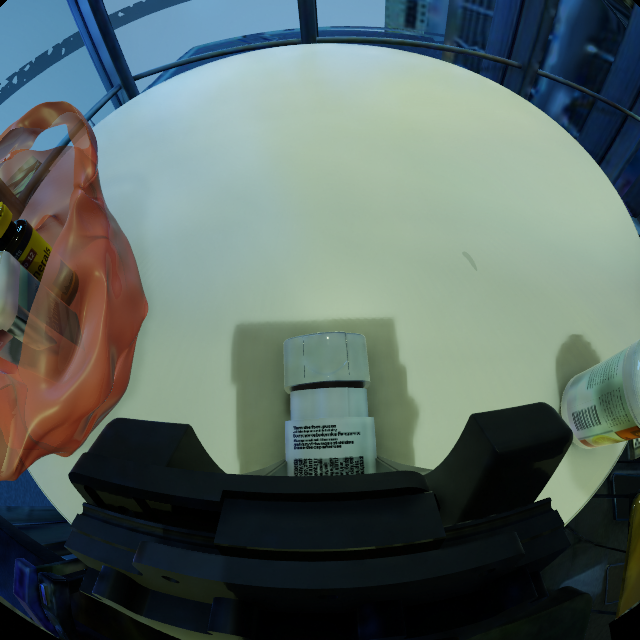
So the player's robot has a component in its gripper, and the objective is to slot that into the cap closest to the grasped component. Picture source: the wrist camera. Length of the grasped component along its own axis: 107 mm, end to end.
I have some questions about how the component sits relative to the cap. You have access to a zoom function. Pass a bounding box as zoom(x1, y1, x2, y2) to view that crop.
zoom(250, 370, 390, 510)
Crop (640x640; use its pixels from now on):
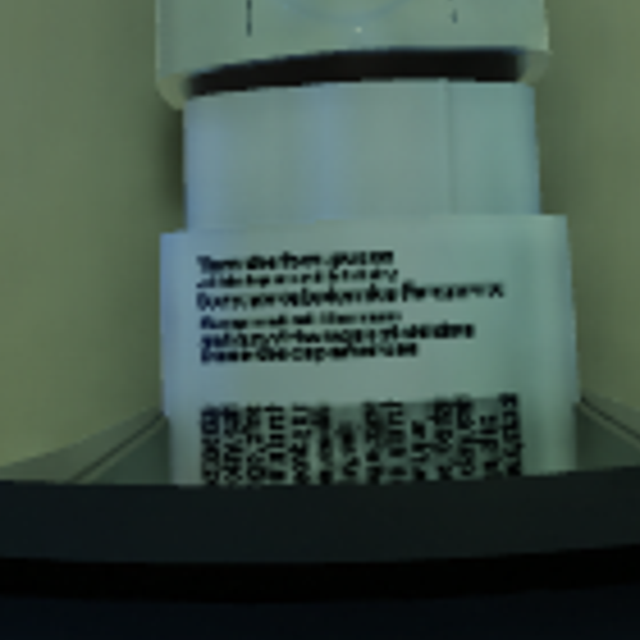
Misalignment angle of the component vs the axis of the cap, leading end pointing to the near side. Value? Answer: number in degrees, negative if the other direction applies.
0.6
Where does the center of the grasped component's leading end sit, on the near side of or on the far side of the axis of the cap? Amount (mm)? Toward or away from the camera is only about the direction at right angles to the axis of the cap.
Hard to tell from this view: probably between 2.0 mm to the near side and 8.0 mm to the far side. I'd look again from closer, or from another side.
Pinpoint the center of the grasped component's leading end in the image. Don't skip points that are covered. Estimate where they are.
[359, 105]
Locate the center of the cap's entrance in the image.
[355, 82]
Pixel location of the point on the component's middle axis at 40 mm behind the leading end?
[373, 452]
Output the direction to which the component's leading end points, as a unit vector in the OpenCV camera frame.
[-0.03, -0.90, 0.43]
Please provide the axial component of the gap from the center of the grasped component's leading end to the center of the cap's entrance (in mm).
2.9 mm
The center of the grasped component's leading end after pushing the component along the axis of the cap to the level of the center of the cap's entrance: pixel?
[357, 81]
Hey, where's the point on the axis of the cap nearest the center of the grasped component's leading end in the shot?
[357, 106]
